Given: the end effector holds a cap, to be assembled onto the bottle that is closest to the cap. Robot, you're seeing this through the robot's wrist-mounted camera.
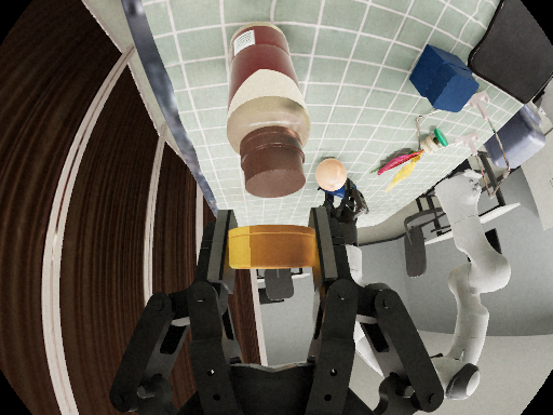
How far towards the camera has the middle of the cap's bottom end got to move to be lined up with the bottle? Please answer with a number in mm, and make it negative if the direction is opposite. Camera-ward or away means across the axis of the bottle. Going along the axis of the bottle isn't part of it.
-11.8
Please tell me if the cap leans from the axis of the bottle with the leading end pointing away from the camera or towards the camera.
Towards
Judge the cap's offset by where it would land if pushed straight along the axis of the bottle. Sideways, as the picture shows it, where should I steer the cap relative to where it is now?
Further right
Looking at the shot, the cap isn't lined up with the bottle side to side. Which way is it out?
Left
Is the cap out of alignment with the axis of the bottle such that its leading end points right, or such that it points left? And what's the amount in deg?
5.7° right
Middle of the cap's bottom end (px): (271, 232)
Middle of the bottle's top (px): (275, 185)
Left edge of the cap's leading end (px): (229, 233)
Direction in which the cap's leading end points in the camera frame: [-0.02, -0.96, 0.26]
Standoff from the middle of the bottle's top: 29.5 mm
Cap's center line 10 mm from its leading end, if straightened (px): (274, 253)
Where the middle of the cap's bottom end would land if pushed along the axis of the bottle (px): (265, 176)
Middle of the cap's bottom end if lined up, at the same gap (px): (282, 237)
